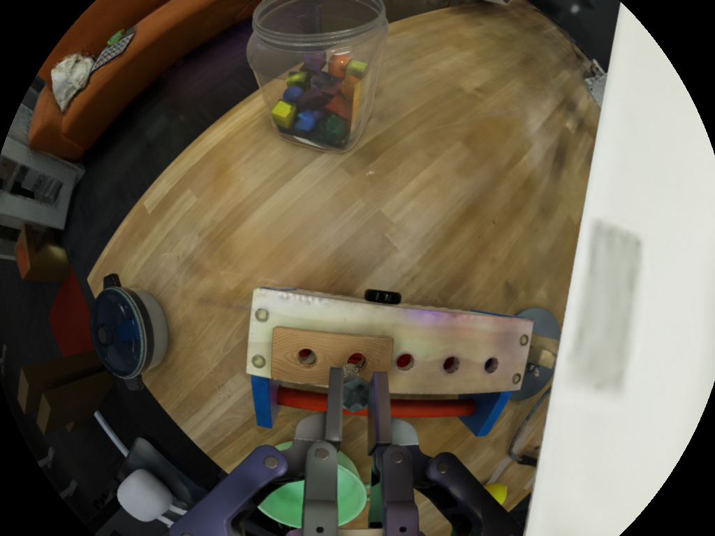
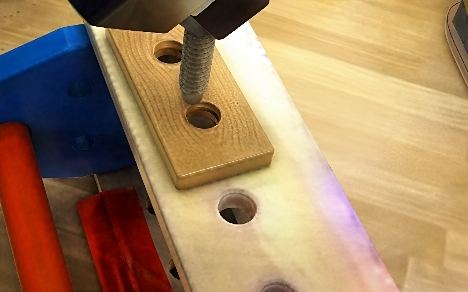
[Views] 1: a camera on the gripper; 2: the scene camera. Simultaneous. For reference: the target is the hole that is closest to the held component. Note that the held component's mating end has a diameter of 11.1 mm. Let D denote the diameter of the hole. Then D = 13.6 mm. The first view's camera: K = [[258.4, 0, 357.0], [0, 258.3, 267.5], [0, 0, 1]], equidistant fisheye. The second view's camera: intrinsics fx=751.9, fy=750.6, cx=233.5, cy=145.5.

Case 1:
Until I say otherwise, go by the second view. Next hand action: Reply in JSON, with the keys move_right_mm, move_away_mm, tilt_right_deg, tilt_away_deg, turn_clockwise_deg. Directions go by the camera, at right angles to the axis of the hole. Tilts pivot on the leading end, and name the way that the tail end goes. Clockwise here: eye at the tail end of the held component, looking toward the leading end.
{"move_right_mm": 5.3, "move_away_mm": -3.5, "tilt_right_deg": -1, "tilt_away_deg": 0, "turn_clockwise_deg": 0}
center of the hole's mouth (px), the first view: [357, 362]
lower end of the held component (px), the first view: [349, 368]
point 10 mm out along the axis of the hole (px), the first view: [358, 366]
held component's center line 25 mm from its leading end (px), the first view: [351, 380]
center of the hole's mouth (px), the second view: [203, 114]
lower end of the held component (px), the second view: [191, 97]
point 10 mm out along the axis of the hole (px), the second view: [205, 97]
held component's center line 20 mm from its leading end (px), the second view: [196, 61]
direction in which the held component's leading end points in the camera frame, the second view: [-0.13, 0.61, 0.78]
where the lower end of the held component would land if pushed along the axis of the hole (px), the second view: [190, 106]
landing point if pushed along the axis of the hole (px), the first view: [349, 365]
